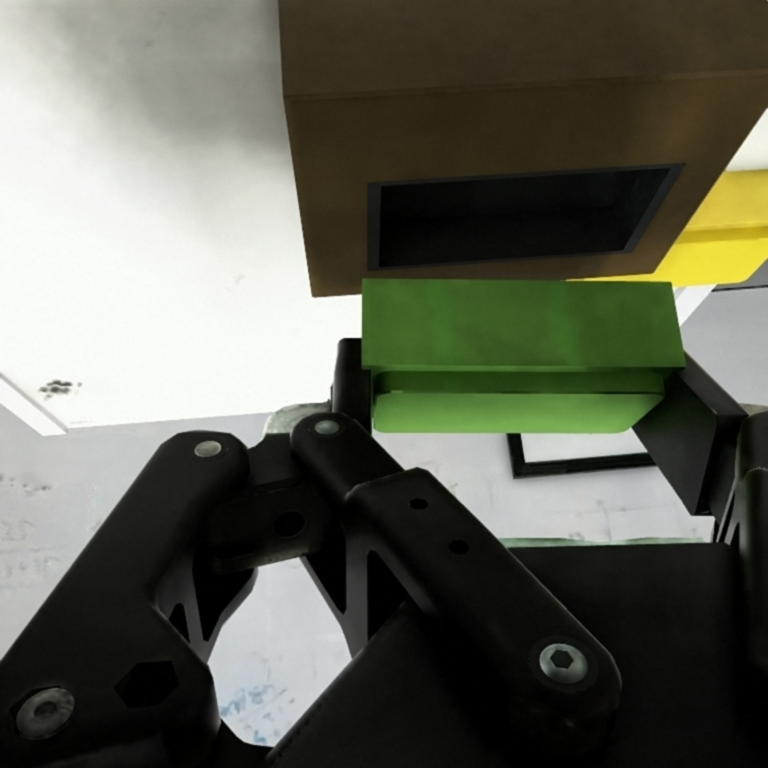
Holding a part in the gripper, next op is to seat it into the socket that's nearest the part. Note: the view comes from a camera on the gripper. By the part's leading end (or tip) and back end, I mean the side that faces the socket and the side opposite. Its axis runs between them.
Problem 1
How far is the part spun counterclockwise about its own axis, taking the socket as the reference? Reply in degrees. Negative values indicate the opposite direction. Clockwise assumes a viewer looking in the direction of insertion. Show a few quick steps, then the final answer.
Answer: Across its leading end, its midline runs from [361, 314] to [643, 316]
Matched to the socket, that would run from [361, 314] to [643, 315]
So it's rolled about 1° clockwise
Answer: -1
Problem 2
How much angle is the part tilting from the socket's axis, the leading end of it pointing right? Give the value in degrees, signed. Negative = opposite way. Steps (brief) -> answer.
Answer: Leading end at [503, 315]
20 mm back along its center line: [509, 398]
If it were straight, that would be at [518, 396]
The difference has a component of 8.4 px left
At about 4.7 px/mm, that's 8.4 / 4.7 = 1.8 mm
Its back end leans asin(1.8 / 20) = 5° that way, so its leading end points right
Answer: 5
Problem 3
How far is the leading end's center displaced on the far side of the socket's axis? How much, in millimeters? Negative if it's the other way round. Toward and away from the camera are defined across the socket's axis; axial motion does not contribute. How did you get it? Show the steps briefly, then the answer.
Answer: Leading end at [503, 315], socket at [513, 221]
Gap along the axis ≈ 25.3 mm
Pushed straight in, it lands at [486, 222]
Its miss has a component of 4.9 px toward the camera
Scale that way ≈ 2.37 px/mm
Offset = 4.9 / 2.37 = 2.1 mm
Answer: -2.1
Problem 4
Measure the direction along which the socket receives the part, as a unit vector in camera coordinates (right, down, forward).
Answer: [-0.09, -0.92, 0.39]
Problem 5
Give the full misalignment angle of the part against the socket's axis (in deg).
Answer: 5°
